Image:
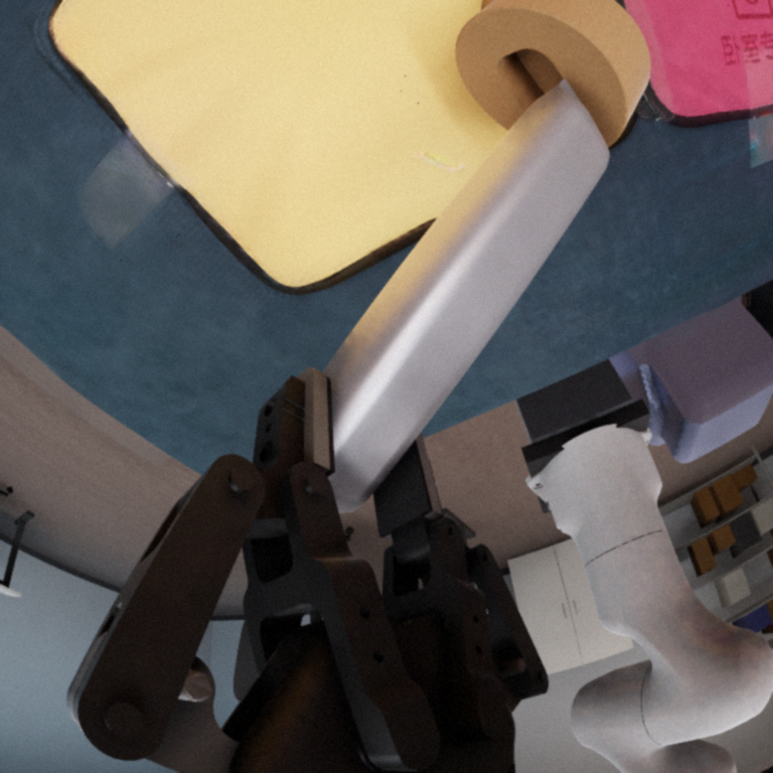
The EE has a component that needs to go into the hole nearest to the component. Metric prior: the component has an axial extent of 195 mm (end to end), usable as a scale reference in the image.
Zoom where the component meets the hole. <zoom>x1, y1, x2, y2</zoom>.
<zoom>350, 0, 740, 390</zoom>
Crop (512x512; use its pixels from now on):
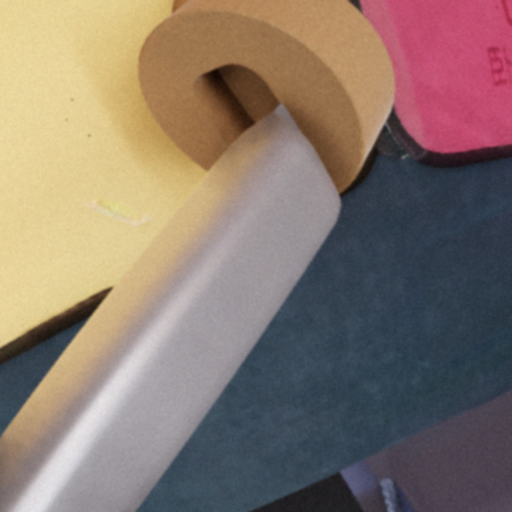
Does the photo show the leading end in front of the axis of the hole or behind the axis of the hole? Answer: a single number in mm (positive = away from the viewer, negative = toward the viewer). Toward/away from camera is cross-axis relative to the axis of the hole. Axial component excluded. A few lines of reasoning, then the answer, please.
Leading end at (310, 147), hole at (245, 114)
Gap along the axis ≈ 3.3 mm
Pushed straight in, it lands at (313, 142)
Its miss has a component of 17.0 px toward the viewer
Scale that way ≈ 2.04 px/mm
Offset = 17.0 / 2.04 = 8.3 mm
=> -8.3
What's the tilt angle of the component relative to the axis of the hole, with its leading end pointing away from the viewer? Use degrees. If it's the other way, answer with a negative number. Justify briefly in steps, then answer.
Leading end at (310, 147)
50 mm back along its center line: (236, 247)
If it were straight, that would be at (244, 247)
The difference has a component of 5.2 px away from the viewer
At about 1.94 px/mm, that's 5.2 / 1.94 = 2.7 mm
Its tail end leans asin(2.7 / 50) = 3° that way, so its leading end points toward the viewer
=> -3
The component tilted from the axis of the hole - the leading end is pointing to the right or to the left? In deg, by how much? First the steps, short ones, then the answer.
Leading end at (310, 147)
50 mm back along its center line: (236, 247)
If it were straight, that would be at (244, 247)
The difference has a component of 6.3 px to the left
At about 3.7 px/mm, that's 6.3 / 3.7 = 1.7 mm
Its tail end leans asin(1.7 / 50) = 2° that way, so its leading end points to the right
=> 2 degrees right
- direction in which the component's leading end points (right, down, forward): [0.59, -0.80, -0.10]
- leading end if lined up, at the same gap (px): (241, 119)
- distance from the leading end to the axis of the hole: 24.2 mm
